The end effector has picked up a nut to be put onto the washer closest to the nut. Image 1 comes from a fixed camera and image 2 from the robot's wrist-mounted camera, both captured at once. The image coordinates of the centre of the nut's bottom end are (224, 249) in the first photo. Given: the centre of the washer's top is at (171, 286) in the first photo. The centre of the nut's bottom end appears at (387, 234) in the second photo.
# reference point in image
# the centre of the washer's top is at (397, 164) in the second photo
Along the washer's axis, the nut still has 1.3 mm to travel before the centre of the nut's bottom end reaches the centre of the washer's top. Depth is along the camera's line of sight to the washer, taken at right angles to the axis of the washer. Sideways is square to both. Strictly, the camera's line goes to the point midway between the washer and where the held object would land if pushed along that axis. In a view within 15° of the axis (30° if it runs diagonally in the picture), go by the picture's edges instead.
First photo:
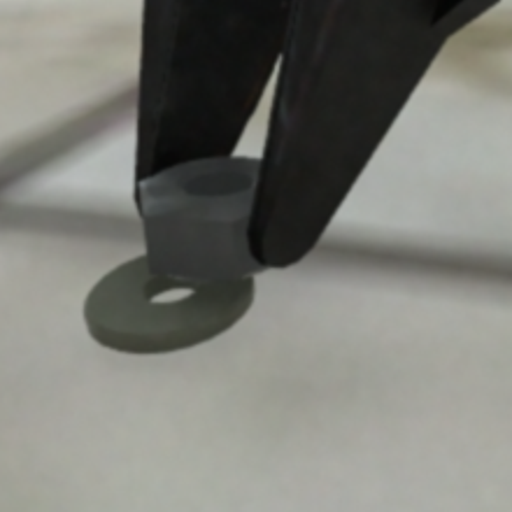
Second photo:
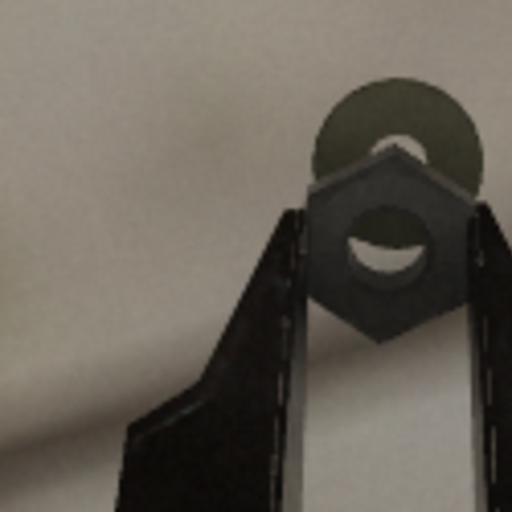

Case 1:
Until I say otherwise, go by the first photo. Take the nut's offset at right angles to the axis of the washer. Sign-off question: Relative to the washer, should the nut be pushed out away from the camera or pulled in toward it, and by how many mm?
In toward the camera, 3.0 mm
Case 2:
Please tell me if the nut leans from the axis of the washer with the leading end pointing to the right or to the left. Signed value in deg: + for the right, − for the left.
-2.2
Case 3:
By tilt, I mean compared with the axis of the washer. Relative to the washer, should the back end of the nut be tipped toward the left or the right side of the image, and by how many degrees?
Toward the left side, 2.2 degrees
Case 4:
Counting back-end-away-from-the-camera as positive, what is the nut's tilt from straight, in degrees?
3.5 degrees
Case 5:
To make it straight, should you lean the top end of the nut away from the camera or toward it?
toward
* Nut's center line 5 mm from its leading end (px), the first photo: (221, 206)
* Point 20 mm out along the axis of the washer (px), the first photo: (142, 100)
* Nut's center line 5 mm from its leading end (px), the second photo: (387, 245)
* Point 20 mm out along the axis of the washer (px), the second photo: (391, 188)
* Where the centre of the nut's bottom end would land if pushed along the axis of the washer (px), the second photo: (388, 232)
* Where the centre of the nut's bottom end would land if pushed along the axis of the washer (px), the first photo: (225, 260)
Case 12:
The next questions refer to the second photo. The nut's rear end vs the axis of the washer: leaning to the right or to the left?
Right
